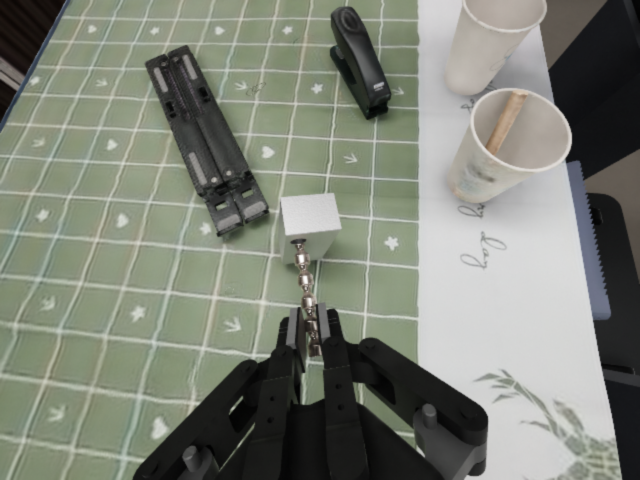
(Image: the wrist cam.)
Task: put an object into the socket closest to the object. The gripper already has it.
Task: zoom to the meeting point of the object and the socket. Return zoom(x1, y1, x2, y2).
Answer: zoom(250, 220, 350, 320)
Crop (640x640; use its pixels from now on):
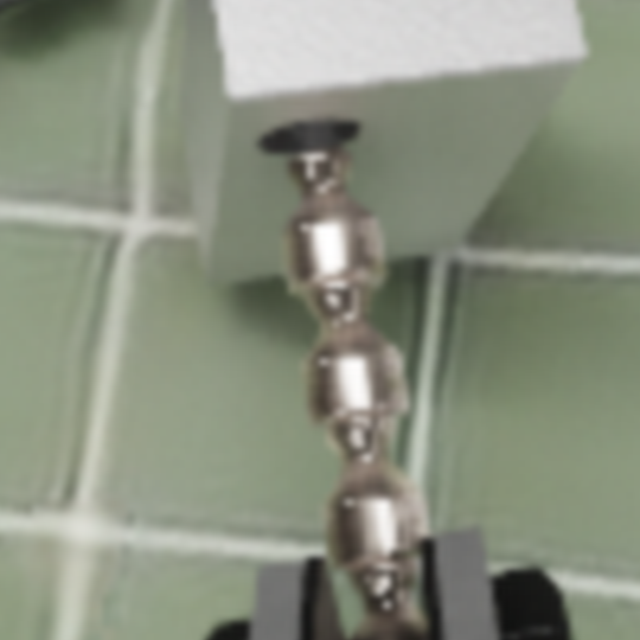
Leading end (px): (318, 158)
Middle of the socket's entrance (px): (309, 136)
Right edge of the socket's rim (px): (362, 128)
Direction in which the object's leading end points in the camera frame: [-0.17, -0.94, 0.30]
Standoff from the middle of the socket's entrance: 1 mm
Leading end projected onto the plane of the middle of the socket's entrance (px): (316, 147)
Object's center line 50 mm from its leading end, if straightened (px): (389, 585)
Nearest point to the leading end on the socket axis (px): (311, 148)

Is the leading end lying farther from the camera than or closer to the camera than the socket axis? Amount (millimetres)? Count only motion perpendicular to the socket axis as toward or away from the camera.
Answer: Can't tell exactly from this view: probably between 3 mm farther and 14 mm farther. I'd look again from closer, or from another side.
